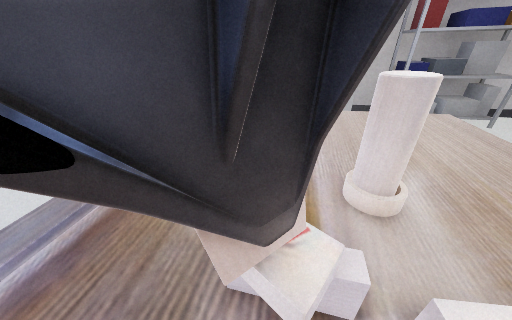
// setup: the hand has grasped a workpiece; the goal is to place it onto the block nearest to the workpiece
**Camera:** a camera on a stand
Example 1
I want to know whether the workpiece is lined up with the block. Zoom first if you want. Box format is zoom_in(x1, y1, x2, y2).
zoom_in(140, 10, 450, 320)
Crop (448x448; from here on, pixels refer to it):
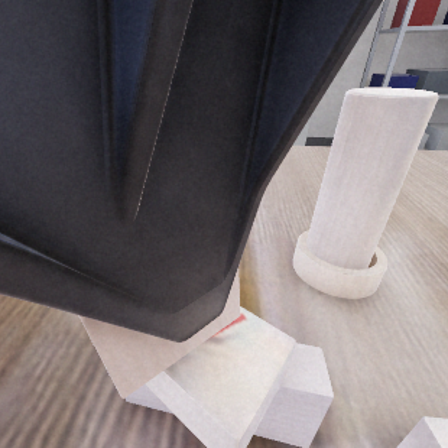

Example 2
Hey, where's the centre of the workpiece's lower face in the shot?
(150, 310)

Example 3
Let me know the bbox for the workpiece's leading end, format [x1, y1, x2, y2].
[74, 252, 241, 407]

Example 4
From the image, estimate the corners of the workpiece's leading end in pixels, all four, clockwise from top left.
(74, 305), (165, 252), (241, 316), (126, 407)

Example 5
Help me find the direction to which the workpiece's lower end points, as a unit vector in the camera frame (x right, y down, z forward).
[0.18, 0.83, 0.54]

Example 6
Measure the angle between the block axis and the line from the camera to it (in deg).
42

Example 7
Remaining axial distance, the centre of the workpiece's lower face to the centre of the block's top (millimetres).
9 mm

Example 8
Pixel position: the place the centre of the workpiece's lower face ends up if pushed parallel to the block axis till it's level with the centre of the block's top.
(152, 334)

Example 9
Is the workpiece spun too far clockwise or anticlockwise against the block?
clockwise

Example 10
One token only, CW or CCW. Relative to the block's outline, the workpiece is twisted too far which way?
CW

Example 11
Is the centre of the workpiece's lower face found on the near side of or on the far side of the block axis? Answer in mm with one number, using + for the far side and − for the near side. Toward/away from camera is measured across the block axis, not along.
-8

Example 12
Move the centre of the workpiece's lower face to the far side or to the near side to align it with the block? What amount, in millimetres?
8 mm to the far side

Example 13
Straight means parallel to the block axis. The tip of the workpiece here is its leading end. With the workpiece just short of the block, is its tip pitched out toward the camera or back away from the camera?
Back away from the camera

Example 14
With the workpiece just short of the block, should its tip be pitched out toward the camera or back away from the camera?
Out toward the camera

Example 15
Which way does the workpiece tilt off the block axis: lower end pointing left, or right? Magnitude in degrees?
9 degrees right

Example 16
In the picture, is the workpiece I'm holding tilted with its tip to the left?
No
